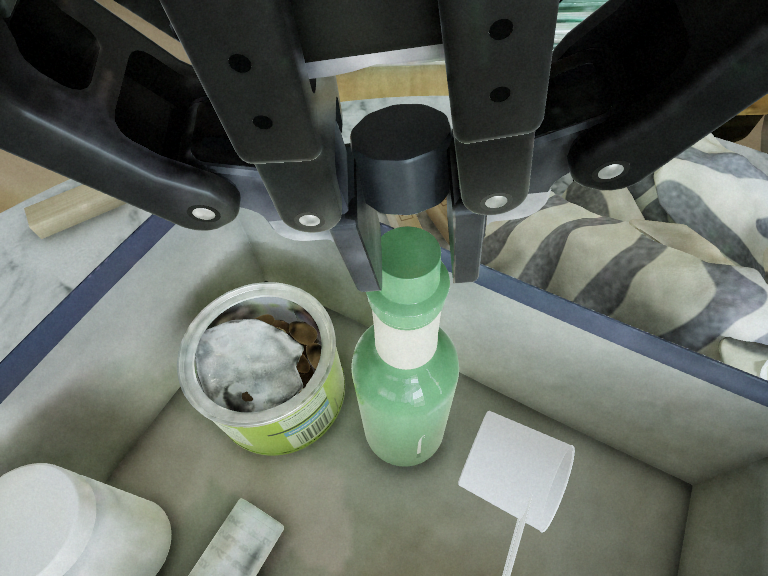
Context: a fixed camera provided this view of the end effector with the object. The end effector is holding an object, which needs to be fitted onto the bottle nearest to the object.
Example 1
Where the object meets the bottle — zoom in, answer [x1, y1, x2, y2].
[330, 90, 570, 330]
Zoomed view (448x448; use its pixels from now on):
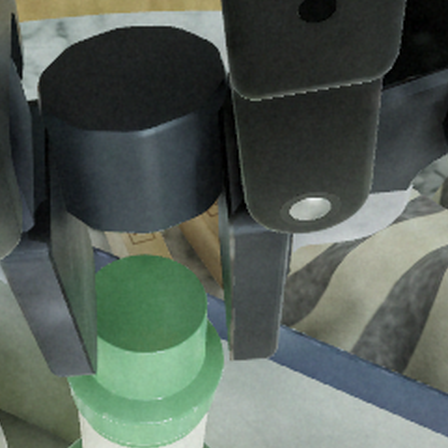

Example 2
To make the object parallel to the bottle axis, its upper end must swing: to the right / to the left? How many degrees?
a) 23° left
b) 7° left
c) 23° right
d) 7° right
d

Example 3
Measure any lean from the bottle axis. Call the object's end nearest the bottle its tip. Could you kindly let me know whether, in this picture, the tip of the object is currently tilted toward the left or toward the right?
The tip is tilted toward the right.

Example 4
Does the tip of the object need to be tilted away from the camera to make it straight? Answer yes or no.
yes

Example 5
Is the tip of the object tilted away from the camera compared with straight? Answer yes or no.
no

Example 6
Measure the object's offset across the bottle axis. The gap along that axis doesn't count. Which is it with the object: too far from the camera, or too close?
Too close to the camera, 3 mm.

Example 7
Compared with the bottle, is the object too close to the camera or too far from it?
Too close

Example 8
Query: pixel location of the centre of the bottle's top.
(144, 301)

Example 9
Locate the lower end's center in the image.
(142, 177)

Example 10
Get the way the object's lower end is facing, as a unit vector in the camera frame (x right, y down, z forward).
[0.15, 0.63, 0.76]

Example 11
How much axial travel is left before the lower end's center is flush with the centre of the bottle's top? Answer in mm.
31 mm

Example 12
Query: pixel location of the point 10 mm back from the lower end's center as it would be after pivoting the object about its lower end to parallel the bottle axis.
(143, 115)

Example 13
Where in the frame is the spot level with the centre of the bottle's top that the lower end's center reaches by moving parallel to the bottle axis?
(141, 319)
